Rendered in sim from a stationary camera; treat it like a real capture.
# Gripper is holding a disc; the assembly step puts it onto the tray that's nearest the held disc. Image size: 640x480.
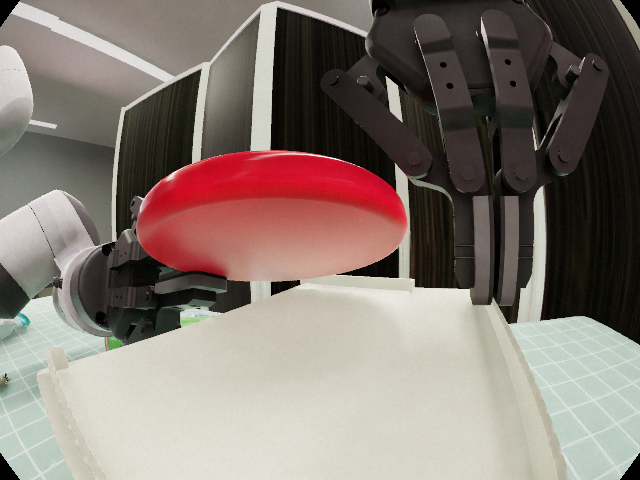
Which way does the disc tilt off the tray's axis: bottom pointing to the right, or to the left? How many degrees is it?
1° right
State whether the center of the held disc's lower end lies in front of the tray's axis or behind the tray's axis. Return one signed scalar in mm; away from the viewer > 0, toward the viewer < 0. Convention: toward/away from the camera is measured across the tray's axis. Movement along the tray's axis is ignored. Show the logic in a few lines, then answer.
Bottom at [272, 258], tray at [339, 336]
Gap along the axis ≈ 21.5 mm
Pushed straight on, it lands at [275, 314]
Its miss has a component of 25.3 px away from the viewer
Scale that way ≈ 1.04 px/mm
Offset = 25.3 / 1.04 = 24.3 mm
Final answer: 24.3
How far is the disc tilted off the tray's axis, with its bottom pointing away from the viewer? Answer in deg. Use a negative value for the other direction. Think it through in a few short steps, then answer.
If it were straight, the disc would be seen about 84° from end-on
It's seen about 106° from end-on
Its back end leans 106 - 84 = 22° away from the viewer, so its bottom points toward the viewer
Final answer: -22
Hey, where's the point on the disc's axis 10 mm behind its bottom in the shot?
[272, 232]
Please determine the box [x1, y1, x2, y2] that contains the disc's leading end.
[136, 190, 406, 282]
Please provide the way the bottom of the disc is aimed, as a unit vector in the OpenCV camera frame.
[0.08, 0.94, -0.33]
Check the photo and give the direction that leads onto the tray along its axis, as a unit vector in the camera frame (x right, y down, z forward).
[0.03, 1.00, 0.04]
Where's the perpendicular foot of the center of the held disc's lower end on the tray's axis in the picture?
[338, 265]
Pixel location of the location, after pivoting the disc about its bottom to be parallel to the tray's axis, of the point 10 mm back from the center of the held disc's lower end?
[271, 230]
